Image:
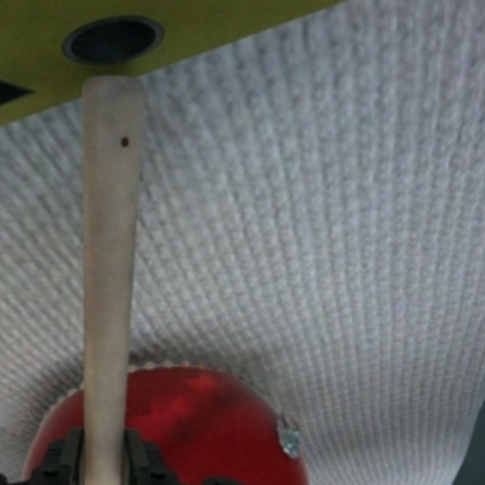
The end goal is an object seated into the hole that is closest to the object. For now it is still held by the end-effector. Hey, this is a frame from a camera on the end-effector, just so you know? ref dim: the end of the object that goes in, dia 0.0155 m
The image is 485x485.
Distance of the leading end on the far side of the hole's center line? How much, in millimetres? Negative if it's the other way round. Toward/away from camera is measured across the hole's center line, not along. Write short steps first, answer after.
Leading end at (113, 78), hole at (113, 43)
Gap along the axis ≈ 3.3 mm
Pushed straight in, it lands at (112, 60)
Its miss has a component of 17.1 px further from the camera
Scale that way ≈ 1.87 px/mm
Offset = 17.1 / 1.87 = 9.1 mm
Answer: 9.1
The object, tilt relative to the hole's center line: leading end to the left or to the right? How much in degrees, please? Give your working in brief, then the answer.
Leading end at (113, 78)
50 mm back along its center line: (108, 285)
If it were straight, that would be at (129, 290)
The difference has a component of 21.3 px to the left
At about 3.29 px/mm, that's 21.3 / 3.29 = 6.5 mm
Its tail end leans asin(6.5 / 50) = 7° that way, so its leading end points to the right
Answer: right, 7°
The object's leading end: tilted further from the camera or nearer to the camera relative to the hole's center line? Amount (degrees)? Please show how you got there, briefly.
If it were straight, the object would be seen about 74° from end-on
It's seen about 83° from end-on
Its tail end leans 83 - 74 = 9° further from the camera, so its leading end points nearer to the camera
Answer: nearer, 9°
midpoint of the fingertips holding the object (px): (103, 457)
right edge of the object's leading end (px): (144, 78)
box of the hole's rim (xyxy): [70, 20, 155, 61]
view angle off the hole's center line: 71°
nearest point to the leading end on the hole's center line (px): (114, 62)
